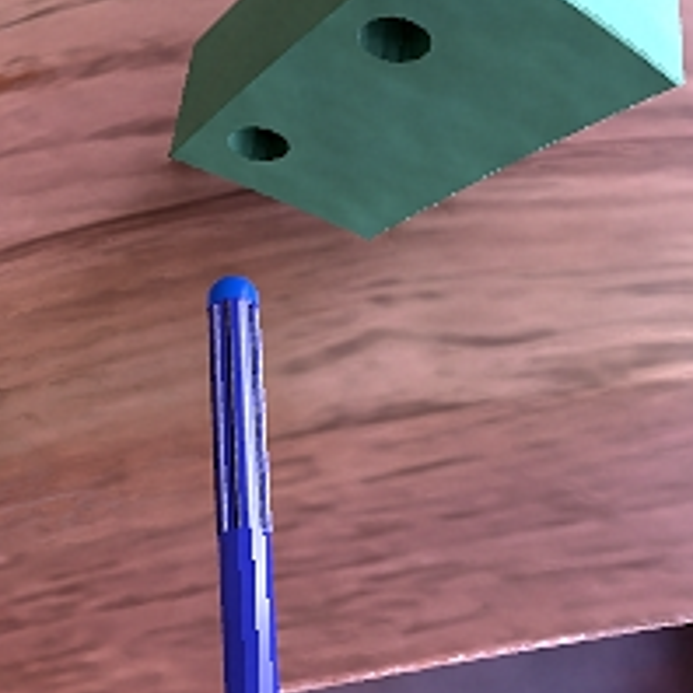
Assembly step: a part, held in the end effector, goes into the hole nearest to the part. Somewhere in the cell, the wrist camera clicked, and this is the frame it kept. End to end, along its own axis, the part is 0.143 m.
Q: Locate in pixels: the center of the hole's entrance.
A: (258, 144)

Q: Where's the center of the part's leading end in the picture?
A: (231, 286)

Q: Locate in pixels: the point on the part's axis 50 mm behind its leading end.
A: (248, 638)

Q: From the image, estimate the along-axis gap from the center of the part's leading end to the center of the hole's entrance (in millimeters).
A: 29.8 mm

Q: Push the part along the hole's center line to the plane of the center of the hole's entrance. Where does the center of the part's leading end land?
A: (261, 116)

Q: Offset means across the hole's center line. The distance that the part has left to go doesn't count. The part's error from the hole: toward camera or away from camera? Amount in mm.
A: Toward camera, 7.5 mm.

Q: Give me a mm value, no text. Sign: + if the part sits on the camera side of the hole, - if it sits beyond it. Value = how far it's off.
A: 7.5

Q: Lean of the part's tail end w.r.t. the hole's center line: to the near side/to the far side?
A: Near side

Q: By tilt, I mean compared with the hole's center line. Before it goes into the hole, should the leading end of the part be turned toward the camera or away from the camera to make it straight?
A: toward

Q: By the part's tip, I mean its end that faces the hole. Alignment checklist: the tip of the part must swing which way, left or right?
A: right

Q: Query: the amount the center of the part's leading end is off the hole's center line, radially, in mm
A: 7.5 mm

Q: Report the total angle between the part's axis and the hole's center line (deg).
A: 12.2 degrees
